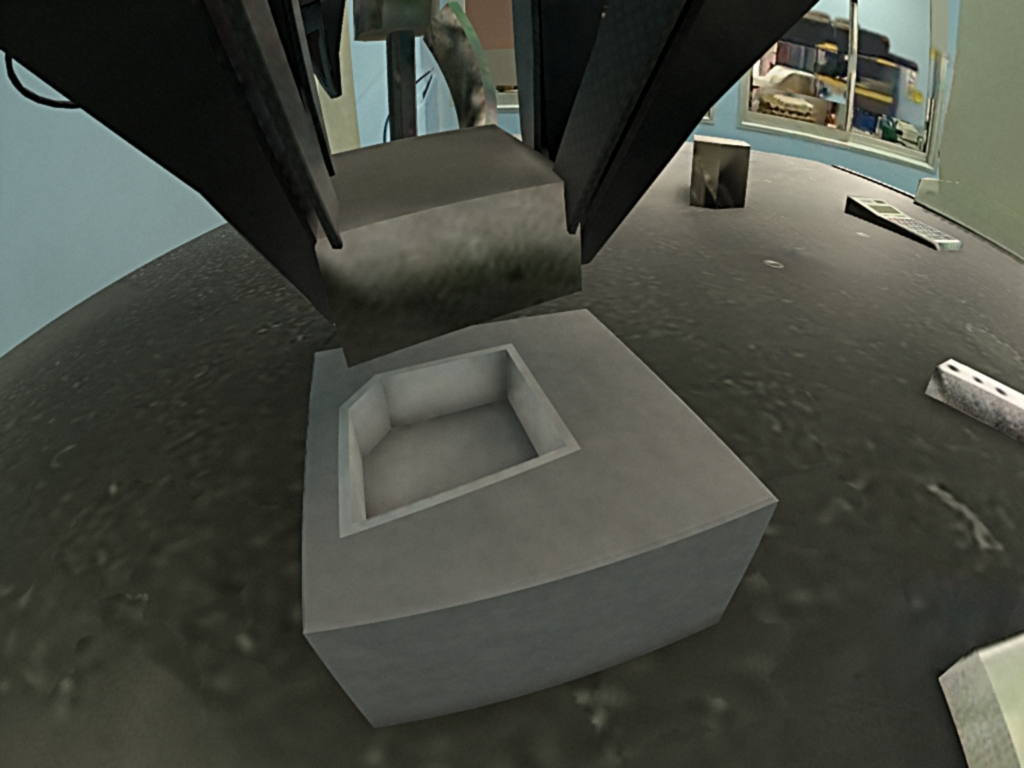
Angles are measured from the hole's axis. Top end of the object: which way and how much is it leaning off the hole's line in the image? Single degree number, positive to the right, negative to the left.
-4°
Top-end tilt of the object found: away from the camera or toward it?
The top end is tilted 2° toward the camera.
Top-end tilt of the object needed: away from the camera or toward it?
The top end needs tilting 2° away from the camera.
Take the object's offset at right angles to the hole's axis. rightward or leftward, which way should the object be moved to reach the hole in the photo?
leftward
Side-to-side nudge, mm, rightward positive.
-3.3 mm
